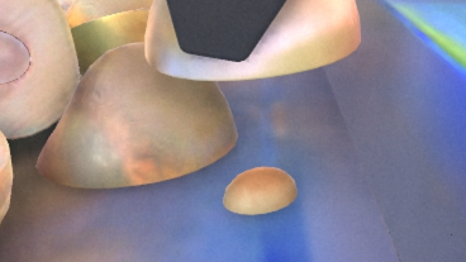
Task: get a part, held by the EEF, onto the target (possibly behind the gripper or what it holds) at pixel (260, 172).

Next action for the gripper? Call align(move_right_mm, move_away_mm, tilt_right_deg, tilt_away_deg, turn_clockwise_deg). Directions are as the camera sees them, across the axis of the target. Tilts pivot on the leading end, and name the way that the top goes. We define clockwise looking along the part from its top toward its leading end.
align(3.5, -5.3, 2, 0, 0)
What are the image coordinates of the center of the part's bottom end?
(247,45)
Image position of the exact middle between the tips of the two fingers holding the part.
(222,26)
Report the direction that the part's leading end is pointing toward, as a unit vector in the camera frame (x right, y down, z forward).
[0.12, 0.83, 0.54]
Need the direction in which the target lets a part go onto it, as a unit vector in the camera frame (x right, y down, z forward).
[0.09, 0.84, 0.54]
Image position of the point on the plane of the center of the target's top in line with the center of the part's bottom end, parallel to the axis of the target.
(248,163)
